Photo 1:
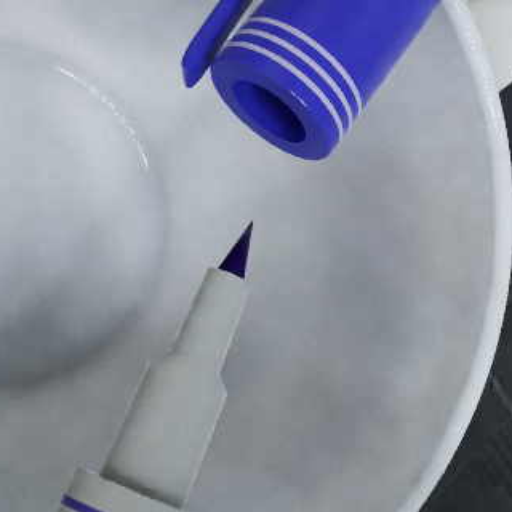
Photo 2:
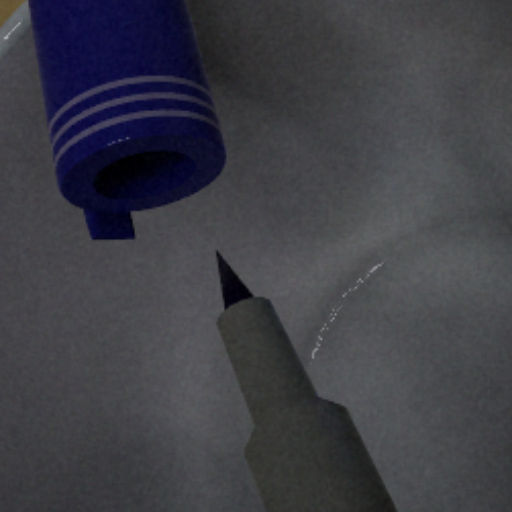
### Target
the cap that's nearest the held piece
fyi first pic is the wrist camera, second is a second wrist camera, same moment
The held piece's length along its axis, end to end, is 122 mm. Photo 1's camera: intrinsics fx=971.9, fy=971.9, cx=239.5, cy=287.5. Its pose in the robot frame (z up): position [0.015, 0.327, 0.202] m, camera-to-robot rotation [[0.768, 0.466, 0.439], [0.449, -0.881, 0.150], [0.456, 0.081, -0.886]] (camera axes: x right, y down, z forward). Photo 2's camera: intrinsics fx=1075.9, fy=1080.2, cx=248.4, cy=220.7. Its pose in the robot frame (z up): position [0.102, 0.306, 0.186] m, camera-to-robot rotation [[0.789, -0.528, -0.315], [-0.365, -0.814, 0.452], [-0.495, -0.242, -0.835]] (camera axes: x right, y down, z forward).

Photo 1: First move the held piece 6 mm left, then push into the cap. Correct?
No. Tilt the held piece's tail end 14 deg left, pivoting on its leading end. Then make that move, and guide it straight in.
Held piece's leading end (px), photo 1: (253, 218)
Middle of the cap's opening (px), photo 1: (268, 111)
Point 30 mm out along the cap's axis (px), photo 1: (117, 305)
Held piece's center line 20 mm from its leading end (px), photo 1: (190, 370)
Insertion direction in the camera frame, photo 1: [0.59, -0.78, 0.21]
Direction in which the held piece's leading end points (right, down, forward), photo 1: [0.37, -0.91, 0.20]
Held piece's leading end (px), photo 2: (215, 248)
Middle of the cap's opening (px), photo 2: (144, 175)
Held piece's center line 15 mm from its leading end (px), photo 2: (271, 376)
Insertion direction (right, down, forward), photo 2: [-0.23, -0.90, 0.37]
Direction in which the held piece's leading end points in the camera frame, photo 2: [-0.36, -0.76, 0.53]
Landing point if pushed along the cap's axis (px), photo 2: (191, 148)
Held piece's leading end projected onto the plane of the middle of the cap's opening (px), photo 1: (307, 148)
